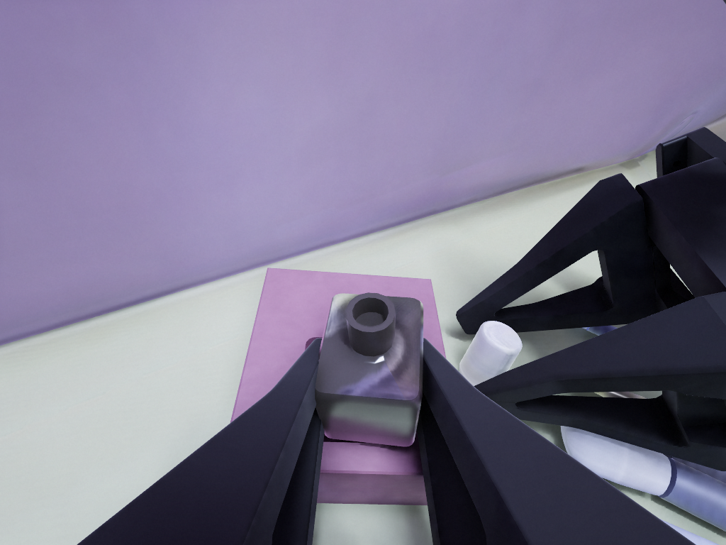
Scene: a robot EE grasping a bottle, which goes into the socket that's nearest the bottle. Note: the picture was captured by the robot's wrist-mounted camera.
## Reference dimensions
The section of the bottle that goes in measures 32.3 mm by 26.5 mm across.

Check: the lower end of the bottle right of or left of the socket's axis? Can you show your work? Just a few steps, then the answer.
Bottom at [373, 392], socket at [348, 385]
Gap along the axis ≈ 3.1 mm
Pushed straight in, it lands at [372, 397]
Its miss has a component of 25.1 px right
Scale that way ≈ 3.14 px/mm
Offset = 25.1 / 3.14 = 8.0 mm
So: right

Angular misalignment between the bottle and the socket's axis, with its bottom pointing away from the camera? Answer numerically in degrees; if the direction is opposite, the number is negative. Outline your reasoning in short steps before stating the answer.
Bottom at [373, 392]
30 mm back along its center line: [375, 338]
If it were straight, that would be at [388, 334]
The difference has a component of 6.5 px toward the camera
At about 3.15 px/mm, that's 6.5 / 3.15 = 2.1 mm
Its top leans asin(2.1 / 30) = 4° that way, so its bottom points away from the camera
So: 4

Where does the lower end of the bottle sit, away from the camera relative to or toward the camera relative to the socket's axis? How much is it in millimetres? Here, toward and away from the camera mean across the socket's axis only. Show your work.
Bottom at [373, 392], socket at [348, 385]
Gap along the axis ≈ 3.1 mm
Pushed straight in, it lands at [372, 397]
Its miss has a component of 6.4 px toward the camera
Scale that way ≈ 2.86 px/mm
Offset = 6.4 / 2.86 = 2.2 mm
So: toward, 2.2 mm

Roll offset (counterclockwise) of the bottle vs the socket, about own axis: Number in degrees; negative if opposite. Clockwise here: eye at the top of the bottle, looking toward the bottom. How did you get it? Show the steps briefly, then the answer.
Across its bottom, its midline runs from [332, 387] to [415, 396]
Matched to the socket, that would run from [331, 392] to [415, 391]
So it's rolled about 7° clockwise
So: -7

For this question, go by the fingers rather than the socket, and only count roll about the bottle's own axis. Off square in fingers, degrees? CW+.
+7°

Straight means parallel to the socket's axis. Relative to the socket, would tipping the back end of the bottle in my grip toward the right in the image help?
Yes

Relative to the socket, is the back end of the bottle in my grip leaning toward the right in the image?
No
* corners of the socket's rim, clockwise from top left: [306, 336], [392, 341], [400, 444], [294, 440]
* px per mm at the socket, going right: 3.1
